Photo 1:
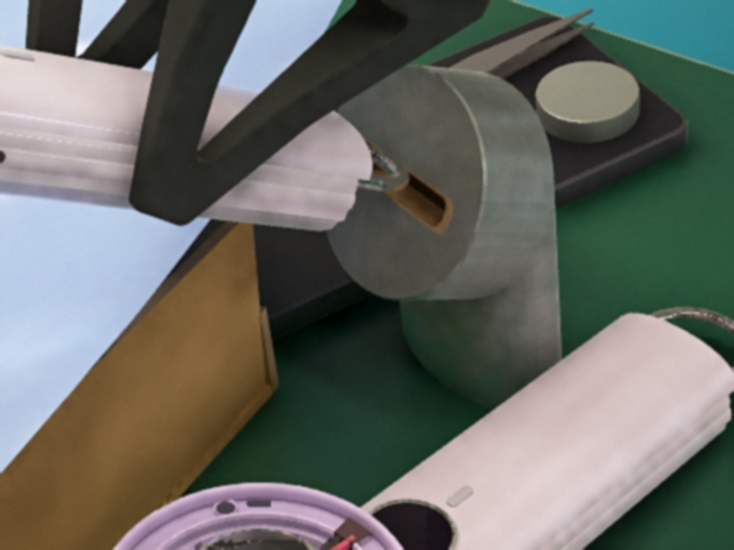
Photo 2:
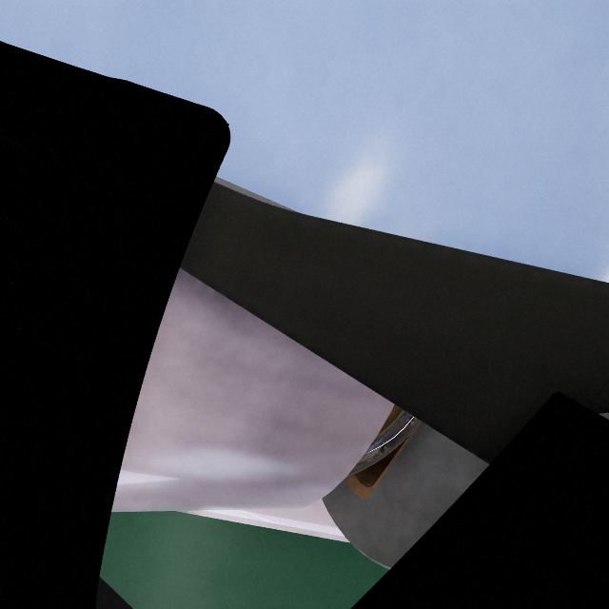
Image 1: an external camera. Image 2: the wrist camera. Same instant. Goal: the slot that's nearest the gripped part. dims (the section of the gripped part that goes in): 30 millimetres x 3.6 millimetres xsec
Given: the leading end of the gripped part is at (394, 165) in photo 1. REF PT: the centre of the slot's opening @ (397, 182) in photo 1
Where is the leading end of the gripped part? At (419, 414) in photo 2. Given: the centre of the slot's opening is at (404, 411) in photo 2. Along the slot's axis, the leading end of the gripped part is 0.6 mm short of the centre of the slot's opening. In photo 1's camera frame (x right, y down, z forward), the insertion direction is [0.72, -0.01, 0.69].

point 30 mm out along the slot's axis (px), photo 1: (302, 178)
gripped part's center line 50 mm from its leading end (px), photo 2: (184, 381)
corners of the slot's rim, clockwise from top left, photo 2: (443, 324), (470, 350), (367, 493), (347, 463)
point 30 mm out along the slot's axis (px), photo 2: (275, 394)
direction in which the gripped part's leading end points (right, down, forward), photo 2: [0.71, 0.20, 0.68]
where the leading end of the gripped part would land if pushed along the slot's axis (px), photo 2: (421, 414)
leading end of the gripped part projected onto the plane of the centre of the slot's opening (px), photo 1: (396, 165)

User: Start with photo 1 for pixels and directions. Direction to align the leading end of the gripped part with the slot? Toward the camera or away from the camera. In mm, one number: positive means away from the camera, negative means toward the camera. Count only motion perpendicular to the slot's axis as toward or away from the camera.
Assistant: 0

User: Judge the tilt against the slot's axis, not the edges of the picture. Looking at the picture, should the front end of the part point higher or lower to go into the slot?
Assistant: higher

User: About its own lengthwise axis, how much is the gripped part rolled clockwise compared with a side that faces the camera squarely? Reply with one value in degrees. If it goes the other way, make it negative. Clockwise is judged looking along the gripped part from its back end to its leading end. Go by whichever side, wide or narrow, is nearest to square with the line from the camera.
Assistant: 18.7

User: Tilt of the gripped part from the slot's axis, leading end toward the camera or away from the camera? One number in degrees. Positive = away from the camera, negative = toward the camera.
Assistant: -1.2

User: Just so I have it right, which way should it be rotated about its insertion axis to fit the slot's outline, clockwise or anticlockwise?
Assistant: Clockwise

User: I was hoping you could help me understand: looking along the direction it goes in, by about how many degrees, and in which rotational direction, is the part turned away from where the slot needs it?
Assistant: 2.0° counterclockwise

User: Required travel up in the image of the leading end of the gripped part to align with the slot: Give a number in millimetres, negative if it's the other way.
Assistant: -4

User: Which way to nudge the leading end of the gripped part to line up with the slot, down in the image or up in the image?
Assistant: down

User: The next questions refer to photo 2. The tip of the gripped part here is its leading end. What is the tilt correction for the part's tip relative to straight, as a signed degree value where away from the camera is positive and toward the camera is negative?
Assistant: -4.3°

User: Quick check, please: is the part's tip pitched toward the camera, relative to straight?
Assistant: No

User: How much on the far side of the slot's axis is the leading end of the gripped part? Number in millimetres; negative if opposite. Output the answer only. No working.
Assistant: -4

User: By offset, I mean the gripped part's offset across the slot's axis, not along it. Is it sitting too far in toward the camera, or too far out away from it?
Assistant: Too far in toward the camera
